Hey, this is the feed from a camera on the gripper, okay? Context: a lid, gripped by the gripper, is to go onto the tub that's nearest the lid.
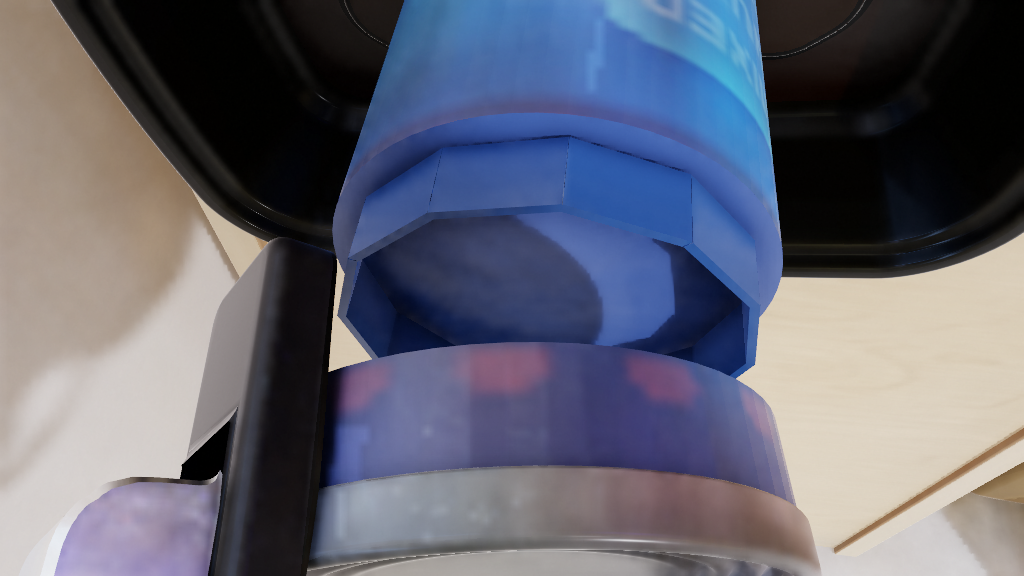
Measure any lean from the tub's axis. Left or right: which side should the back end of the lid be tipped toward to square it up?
Left

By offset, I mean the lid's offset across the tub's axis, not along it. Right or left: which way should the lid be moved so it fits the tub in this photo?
right
